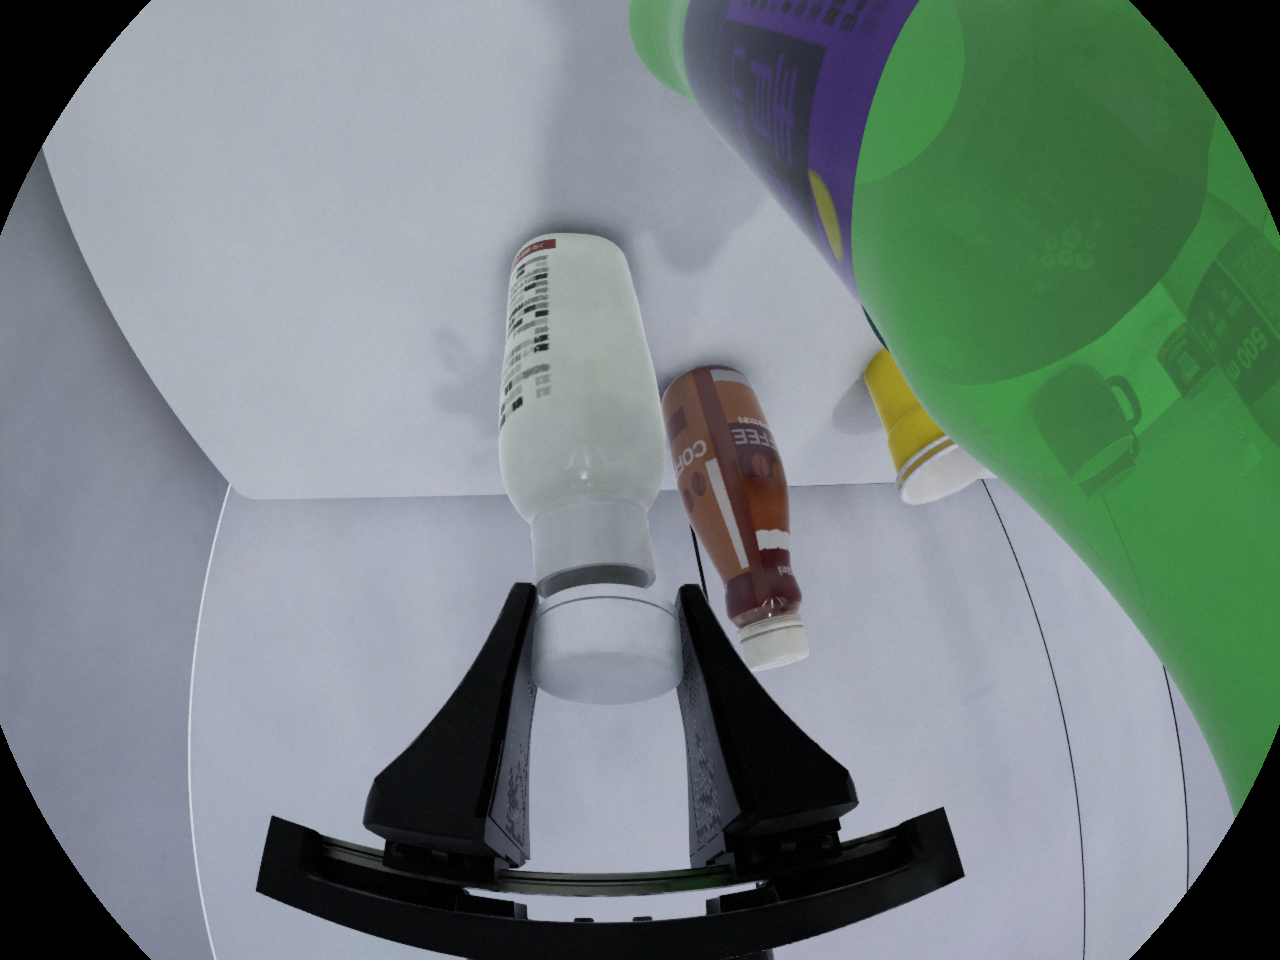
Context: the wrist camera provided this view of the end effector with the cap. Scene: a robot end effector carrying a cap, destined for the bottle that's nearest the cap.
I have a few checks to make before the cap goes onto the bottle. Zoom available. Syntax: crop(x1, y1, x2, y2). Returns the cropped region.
crop(470, 550, 700, 780)
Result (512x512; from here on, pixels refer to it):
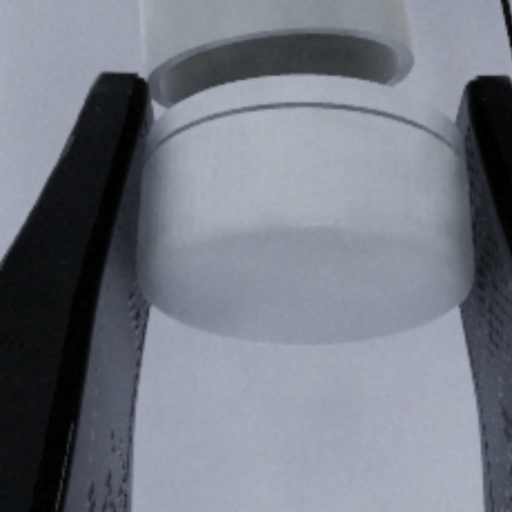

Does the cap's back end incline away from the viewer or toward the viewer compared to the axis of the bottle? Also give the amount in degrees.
15.0° toward

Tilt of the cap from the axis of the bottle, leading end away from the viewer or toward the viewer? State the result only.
away

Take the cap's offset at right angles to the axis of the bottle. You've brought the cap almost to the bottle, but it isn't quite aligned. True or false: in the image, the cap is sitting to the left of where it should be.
False

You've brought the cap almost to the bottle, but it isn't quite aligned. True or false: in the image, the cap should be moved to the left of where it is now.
True

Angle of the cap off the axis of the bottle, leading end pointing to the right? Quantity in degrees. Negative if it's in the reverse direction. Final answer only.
6.1

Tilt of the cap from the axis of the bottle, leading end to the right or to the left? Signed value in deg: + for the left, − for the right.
-6.1
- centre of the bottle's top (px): (280, 79)
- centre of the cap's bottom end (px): (304, 163)
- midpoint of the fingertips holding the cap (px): (303, 136)
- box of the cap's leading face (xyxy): [144, 74, 464, 231]
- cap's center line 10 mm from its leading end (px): (305, 237)
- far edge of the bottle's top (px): (286, 118)
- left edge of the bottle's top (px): (145, 93)
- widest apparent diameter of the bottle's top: 271 px
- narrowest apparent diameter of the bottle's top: 89 px
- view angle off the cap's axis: 60.7°
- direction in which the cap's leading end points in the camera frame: [-0.04, -0.69, 0.73]
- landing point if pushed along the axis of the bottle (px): (294, 82)
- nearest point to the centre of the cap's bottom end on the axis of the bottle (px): (290, 161)
